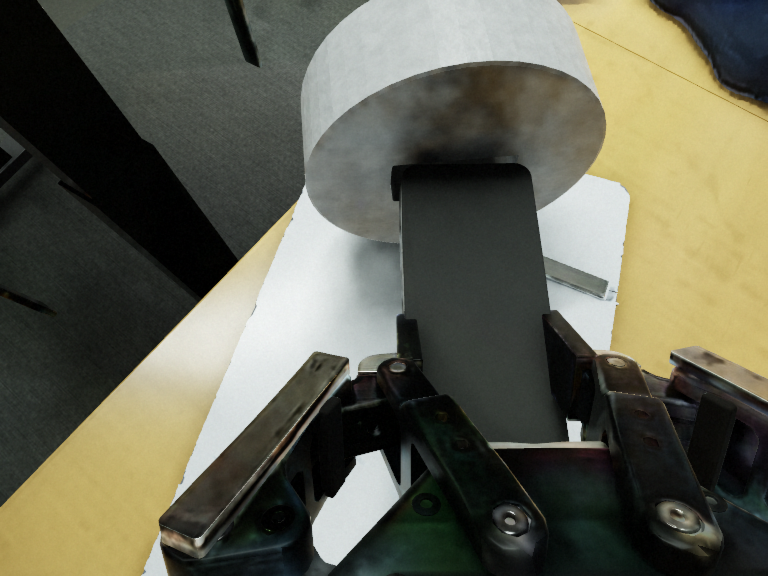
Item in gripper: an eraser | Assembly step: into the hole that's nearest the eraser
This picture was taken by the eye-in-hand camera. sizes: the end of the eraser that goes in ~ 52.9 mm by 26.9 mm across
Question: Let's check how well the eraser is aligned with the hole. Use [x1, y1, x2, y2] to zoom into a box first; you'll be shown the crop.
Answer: [240, 70, 670, 500]
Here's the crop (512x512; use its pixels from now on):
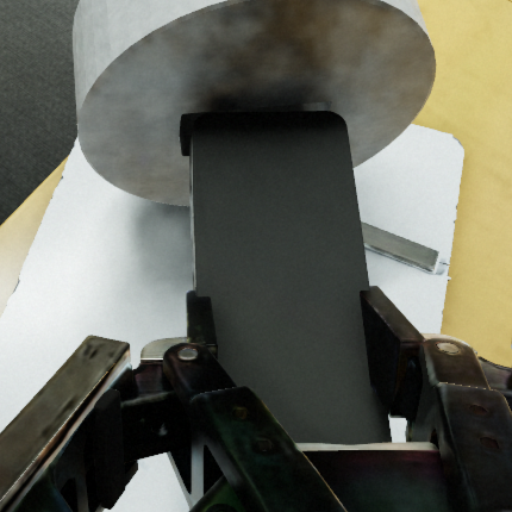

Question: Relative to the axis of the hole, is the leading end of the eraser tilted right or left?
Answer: right

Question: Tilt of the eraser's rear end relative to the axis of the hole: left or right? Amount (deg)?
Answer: left, 5°

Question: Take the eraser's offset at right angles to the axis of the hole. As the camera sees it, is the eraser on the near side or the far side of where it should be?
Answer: the near side

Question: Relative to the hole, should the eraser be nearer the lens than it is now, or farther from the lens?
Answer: Farther

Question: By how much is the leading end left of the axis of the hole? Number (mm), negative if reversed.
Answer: -4

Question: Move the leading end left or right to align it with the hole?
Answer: left

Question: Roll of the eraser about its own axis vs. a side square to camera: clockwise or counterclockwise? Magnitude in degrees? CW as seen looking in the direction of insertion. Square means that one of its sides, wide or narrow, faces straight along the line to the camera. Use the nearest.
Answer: clockwise, 11°

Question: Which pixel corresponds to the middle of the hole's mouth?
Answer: [251, 130]

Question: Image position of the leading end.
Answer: [262, 131]

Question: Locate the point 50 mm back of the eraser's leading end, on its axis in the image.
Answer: [273, 264]

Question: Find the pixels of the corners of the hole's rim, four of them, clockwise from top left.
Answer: [180, 114], [334, 100], [313, 144], [178, 157]

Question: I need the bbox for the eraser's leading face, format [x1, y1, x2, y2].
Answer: [196, 108, 337, 151]

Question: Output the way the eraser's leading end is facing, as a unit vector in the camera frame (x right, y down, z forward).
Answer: [-0.01, -0.94, 0.33]

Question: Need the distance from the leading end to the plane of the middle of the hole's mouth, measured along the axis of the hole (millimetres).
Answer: 5 mm

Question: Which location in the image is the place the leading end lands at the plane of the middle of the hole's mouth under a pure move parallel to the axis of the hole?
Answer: [260, 120]
